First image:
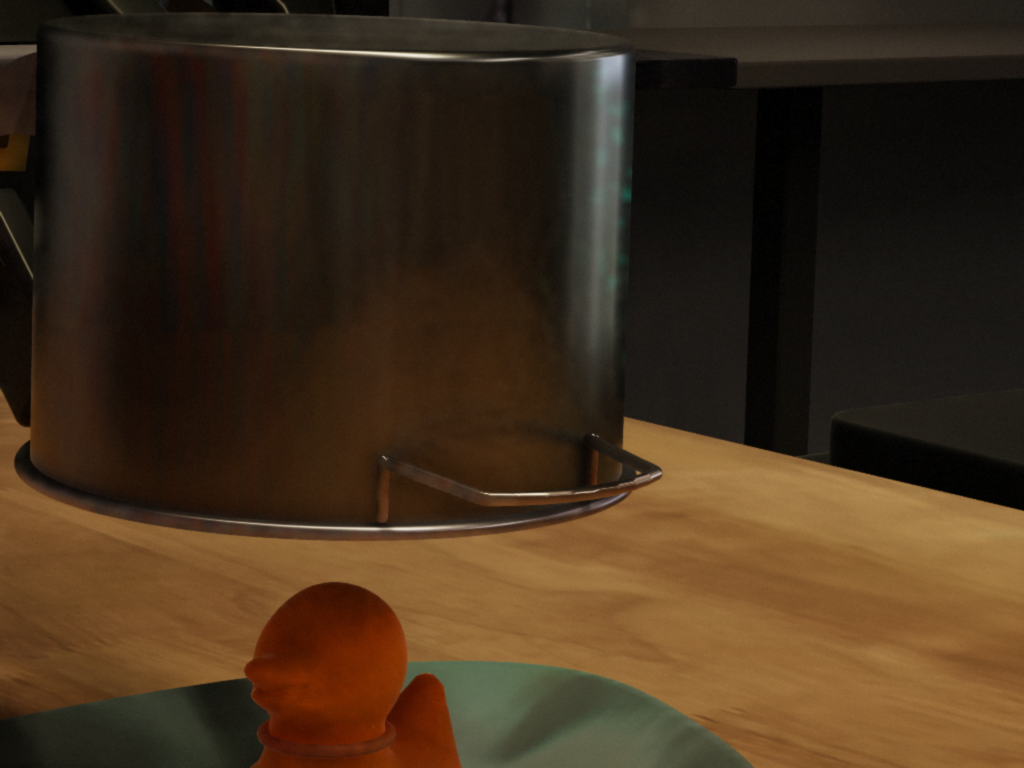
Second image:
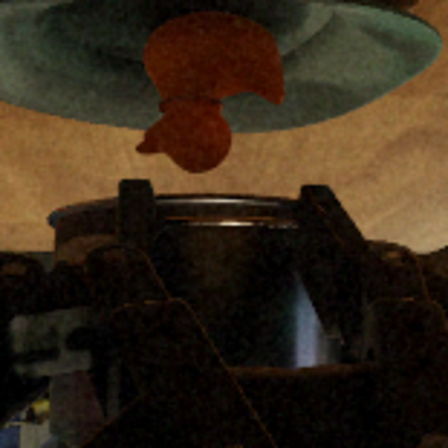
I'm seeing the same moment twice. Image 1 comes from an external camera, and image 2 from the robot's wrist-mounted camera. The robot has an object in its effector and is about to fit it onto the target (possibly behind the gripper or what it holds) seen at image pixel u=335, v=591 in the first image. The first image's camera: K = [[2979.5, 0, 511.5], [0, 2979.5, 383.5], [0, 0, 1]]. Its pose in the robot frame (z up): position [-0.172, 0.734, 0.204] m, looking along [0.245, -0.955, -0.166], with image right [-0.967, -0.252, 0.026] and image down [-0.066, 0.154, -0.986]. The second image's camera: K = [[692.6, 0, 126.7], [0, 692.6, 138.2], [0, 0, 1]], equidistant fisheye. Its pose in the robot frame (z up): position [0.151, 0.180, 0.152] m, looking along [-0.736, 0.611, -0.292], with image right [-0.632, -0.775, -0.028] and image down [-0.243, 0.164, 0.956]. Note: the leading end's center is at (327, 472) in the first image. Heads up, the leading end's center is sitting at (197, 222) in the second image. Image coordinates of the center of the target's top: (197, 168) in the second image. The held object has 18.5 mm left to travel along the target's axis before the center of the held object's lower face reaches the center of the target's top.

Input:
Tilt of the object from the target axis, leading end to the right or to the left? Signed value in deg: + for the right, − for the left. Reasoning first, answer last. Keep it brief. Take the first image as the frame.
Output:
Leading end at (327, 472)
50 mm back along its center line: (335, 150)
If it were straight, that would be at (332, 150)
The difference has a component of 3.3 px to the right
At about 6.58 px/mm, that's 3.3 / 6.58 = 0.5 mm
Its back end leans asin(0.5 / 50) = 1° that way, so its leading end points to the left
So: -1
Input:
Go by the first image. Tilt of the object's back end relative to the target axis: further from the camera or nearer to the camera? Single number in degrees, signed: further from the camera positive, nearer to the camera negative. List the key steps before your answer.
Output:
If it were straight, the object would be seen about 79° from end-on
It's seen about 78° from end-on
Its back end leans 79 - 78 = 1° nearer to the camera, so its leading end points further from the camera
So: -1
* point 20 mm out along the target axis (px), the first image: (337, 464)
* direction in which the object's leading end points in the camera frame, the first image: [-0.04, 0.98, 0.17]
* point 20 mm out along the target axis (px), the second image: (196, 228)
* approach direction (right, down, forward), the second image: [0.03, -0.96, 0.29]
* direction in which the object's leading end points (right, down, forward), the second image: [0.02, -0.96, 0.28]
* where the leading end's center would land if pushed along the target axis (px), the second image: (197, 166)
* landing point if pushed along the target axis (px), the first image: (325, 588)
